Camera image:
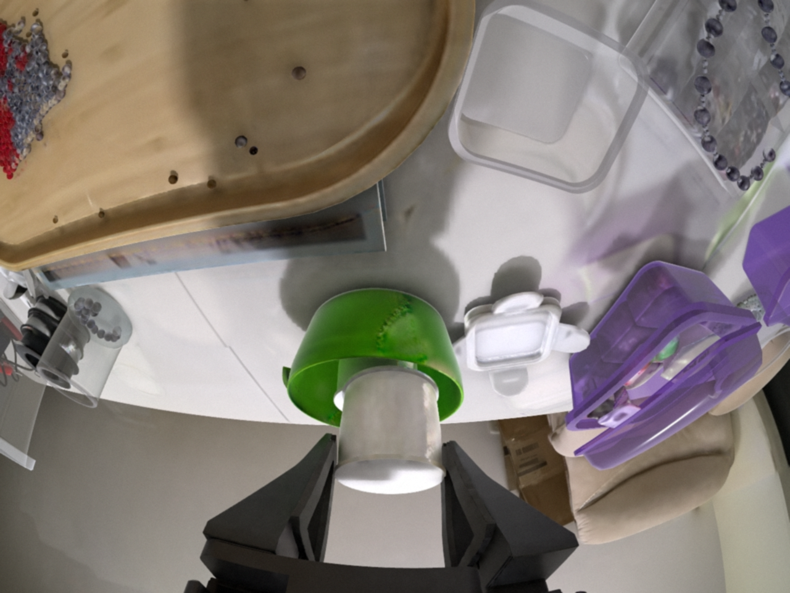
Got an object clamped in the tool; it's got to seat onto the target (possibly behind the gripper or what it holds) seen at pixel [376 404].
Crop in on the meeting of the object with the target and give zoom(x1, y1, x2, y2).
zoom(310, 300, 540, 530)
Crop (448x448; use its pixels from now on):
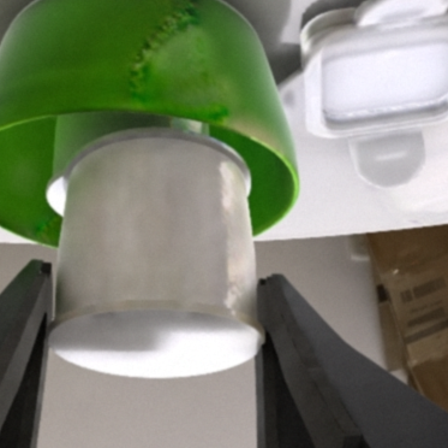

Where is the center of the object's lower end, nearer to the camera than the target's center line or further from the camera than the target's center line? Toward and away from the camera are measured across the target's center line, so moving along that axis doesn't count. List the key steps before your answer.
Leading end at [156, 183], target at [129, 203]
Gap along the axis ≈ 3.9 mm
Pushed straight on, it lands at [157, 169]
Its miss has a component of 34.3 px nearer to the camera
Scale that way ≈ 1.57 px/mm
Offset = 34.3 / 1.57 = 21.8 mm
=> nearer

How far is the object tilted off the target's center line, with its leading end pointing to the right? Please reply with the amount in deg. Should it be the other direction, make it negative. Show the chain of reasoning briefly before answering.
Leading end at [156, 183]
30 mm back along its center line: [155, 287]
If it were straight, that would be at [155, 292]
The difference has a component of 0.4 px to the right
At about 4.24 px/mm, that's 0.4 / 4.24 = 0.1 mm
Its back end leans asin(0.1 / 30) = 0° that way
=> 0

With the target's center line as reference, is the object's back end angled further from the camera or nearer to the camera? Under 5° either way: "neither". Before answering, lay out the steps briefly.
If it were straight, the object would be seen about 64° from end-on
It's seen about 57° from end-on
Its back end leans 64 - 57 = 7° nearer to the camera, so its leading end points further from the camera
=> nearer
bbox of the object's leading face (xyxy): [63, 125, 250, 228]
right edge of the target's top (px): [214, 205]
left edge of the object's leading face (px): [63, 179]
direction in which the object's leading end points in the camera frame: [0.00, -0.65, 0.76]
